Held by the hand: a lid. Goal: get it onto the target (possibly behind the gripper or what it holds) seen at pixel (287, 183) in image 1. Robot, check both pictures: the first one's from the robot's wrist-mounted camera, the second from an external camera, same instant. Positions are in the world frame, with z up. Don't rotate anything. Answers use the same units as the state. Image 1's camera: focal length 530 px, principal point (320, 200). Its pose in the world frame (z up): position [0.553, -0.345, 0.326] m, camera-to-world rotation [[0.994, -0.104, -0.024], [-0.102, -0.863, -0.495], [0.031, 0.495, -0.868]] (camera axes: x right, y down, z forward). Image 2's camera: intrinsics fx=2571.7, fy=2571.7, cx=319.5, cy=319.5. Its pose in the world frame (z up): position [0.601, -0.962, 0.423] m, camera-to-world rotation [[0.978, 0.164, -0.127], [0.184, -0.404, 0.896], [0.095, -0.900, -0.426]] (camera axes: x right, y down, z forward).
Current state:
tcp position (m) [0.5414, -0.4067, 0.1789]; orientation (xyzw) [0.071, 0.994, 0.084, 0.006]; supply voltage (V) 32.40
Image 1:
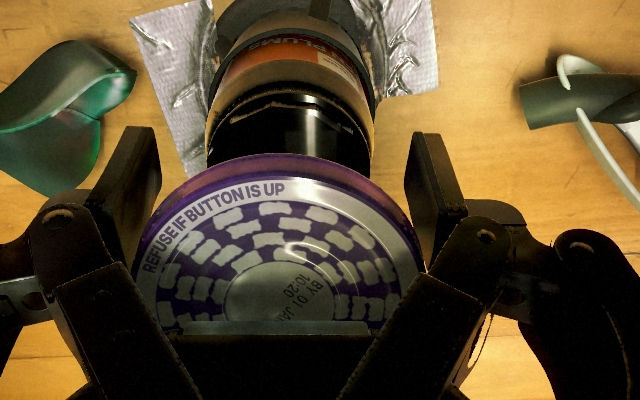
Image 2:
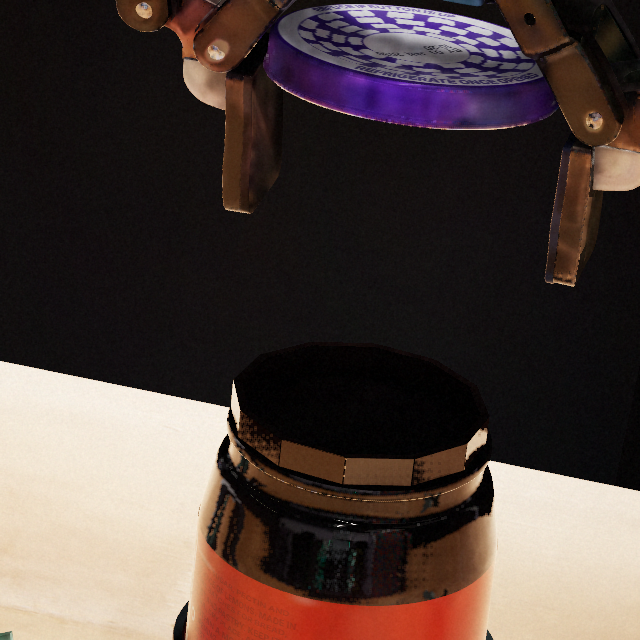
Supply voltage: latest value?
32.40 V

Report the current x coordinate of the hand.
0.5414
